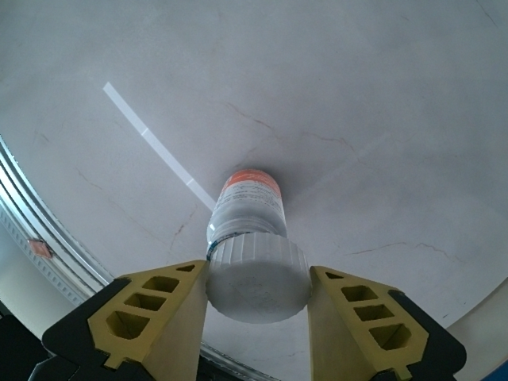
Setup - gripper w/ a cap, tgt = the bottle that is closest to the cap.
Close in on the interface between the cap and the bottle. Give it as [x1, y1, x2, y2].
[170, 140, 390, 360]
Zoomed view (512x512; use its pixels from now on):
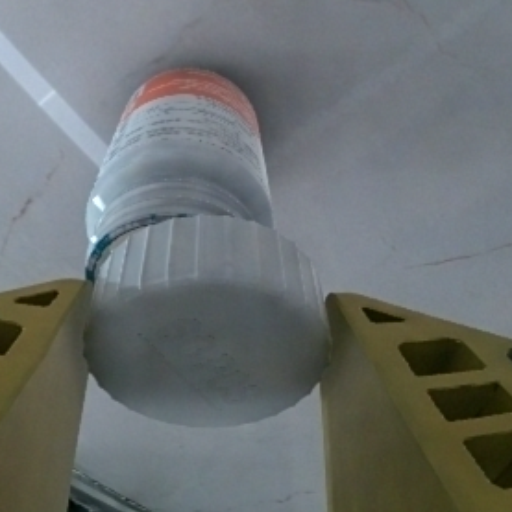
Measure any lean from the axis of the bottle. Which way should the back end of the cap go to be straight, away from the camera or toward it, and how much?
Toward the camera, 2 degrees.
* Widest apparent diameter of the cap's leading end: 226 px
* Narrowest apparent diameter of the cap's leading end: 158 px
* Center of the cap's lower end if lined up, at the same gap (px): (170, 312)
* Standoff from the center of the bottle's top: 6.9 mm
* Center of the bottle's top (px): (173, 289)
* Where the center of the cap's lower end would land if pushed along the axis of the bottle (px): (208, 280)
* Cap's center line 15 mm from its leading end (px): (206, 366)
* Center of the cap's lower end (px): (208, 303)
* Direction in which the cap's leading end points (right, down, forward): [0.03, -0.43, 0.90]
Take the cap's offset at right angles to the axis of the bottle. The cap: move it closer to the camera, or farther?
Farther
